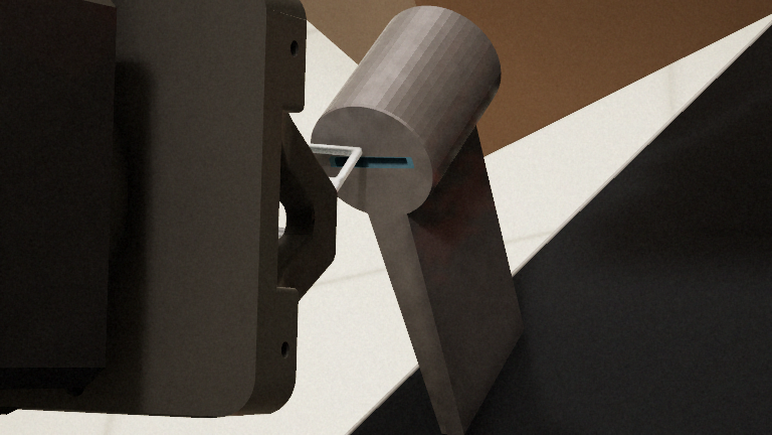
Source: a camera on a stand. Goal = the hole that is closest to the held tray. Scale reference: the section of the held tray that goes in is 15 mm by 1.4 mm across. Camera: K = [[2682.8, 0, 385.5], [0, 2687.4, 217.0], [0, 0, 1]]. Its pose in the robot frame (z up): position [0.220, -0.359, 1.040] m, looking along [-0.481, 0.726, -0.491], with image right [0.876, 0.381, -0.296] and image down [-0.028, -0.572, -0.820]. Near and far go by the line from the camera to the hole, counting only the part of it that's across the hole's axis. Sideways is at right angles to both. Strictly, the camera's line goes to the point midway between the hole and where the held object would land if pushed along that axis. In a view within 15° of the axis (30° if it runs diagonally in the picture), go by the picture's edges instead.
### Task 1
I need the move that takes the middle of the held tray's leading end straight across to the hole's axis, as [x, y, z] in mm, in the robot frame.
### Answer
[6.7, 0.0, -5.4]

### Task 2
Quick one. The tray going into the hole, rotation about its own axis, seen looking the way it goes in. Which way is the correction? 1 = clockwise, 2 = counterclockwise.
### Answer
2

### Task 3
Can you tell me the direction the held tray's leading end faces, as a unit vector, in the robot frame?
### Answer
[0.00, 1.00, 0.03]

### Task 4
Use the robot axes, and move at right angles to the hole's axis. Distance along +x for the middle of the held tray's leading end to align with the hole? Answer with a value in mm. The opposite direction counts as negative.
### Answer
6.7

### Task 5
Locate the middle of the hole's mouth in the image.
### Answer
[371, 162]

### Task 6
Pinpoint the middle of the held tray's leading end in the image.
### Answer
[328, 146]

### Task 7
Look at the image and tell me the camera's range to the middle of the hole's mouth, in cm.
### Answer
52.5 cm

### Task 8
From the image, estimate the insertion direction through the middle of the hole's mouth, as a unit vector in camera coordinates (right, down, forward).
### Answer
[0.38, -0.57, 0.73]

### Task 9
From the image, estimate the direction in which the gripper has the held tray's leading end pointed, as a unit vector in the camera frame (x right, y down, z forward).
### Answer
[0.37, -0.60, 0.71]

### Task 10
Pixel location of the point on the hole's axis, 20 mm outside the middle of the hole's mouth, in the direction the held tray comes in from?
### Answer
[330, 221]

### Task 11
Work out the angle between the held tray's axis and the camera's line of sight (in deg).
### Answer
44°

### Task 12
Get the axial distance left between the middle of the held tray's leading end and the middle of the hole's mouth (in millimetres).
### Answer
2.1 mm

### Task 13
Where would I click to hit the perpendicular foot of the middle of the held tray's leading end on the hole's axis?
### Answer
[366, 168]

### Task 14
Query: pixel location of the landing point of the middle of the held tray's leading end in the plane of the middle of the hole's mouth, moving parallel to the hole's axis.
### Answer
[332, 140]

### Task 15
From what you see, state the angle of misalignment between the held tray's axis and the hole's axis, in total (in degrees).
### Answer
2°
